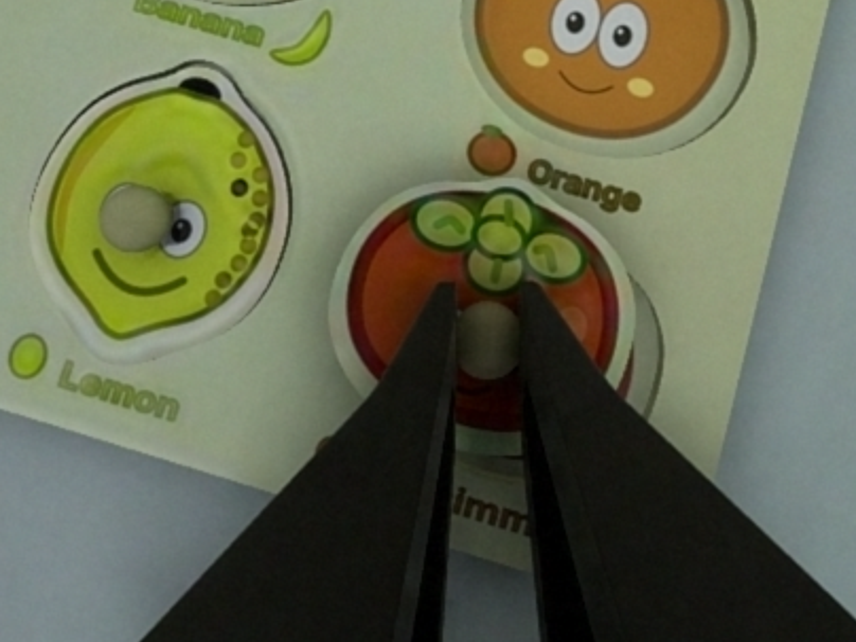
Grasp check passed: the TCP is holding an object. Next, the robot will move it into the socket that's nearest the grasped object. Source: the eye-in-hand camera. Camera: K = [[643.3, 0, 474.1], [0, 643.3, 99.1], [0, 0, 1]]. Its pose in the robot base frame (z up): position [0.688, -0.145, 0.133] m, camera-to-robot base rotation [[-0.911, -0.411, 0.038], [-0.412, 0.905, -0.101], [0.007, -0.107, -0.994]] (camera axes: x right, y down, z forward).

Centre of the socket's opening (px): (518,353)
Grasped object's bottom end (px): (481,306)
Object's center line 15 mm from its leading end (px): (482,326)
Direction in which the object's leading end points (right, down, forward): [0.00, 0.11, 0.99]
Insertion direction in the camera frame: [-0.01, 0.11, 0.99]
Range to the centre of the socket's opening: 13.1 cm
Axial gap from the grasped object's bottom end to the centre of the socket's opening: 5.6 mm
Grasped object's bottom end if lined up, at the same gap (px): (520,362)
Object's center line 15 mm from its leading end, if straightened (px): (483,327)
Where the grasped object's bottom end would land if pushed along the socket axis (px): (481,300)

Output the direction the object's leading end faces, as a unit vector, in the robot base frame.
[-0.01, 0.00, -1.00]

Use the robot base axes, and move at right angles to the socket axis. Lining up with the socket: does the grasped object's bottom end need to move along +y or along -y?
+y

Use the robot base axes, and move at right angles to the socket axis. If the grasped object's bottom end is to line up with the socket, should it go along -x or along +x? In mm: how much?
-x, 10.3 mm

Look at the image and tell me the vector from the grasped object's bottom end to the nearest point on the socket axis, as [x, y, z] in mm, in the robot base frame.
[-10.3, 6.0, 0.0]

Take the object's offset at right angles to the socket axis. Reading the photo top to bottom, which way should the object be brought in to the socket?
Toward the bottom

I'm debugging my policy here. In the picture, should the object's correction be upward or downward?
Downward

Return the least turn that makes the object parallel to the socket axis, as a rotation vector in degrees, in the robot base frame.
[0, -1, 0]

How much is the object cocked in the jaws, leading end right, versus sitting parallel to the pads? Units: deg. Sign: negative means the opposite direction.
0
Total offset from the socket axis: 11.9 mm
